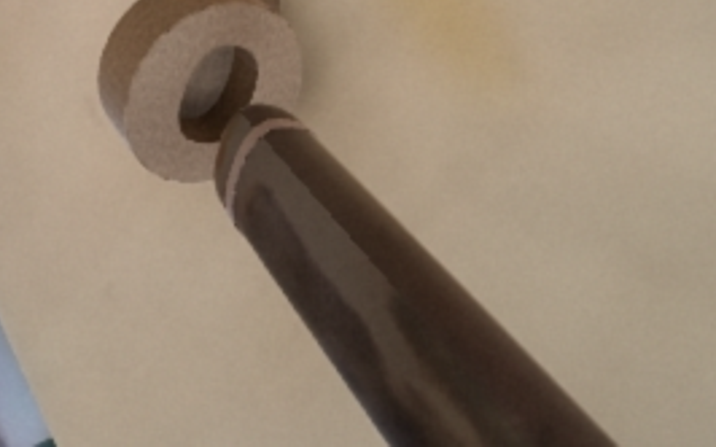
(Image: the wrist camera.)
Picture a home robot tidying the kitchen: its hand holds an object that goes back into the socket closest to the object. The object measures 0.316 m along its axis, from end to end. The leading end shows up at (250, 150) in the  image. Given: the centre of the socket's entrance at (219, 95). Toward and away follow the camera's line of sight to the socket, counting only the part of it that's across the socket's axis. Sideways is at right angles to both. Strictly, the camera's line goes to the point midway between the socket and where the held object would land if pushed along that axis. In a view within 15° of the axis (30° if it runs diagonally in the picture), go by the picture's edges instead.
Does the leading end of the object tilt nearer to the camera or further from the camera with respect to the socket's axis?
further
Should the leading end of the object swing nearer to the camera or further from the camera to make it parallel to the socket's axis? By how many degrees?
nearer, 9 degrees
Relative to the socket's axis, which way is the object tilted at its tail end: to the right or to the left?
left
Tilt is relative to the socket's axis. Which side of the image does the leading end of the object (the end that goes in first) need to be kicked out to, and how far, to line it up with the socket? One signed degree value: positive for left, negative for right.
2°
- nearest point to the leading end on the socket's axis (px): (261, 138)
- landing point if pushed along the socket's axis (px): (208, 105)
